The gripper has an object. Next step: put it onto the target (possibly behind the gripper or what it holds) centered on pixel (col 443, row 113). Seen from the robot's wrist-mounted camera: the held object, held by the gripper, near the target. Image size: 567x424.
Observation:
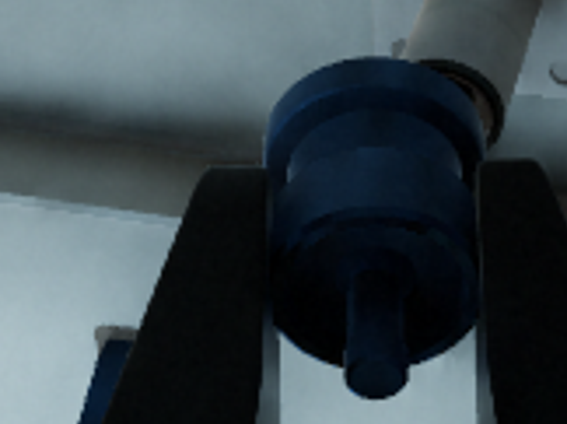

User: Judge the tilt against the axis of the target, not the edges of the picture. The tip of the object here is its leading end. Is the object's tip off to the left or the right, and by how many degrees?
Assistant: The left, 14°
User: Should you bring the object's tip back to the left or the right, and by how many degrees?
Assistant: The right, 14°
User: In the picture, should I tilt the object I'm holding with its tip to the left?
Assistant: No
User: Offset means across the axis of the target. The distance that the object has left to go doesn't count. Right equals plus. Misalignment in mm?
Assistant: -3.7 mm
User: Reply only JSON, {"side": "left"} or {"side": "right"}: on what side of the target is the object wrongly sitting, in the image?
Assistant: {"side": "left"}
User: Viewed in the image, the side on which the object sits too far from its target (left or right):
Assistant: Left
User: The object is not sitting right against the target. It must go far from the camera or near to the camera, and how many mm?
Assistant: Near to the camera, by 1.4 mm.
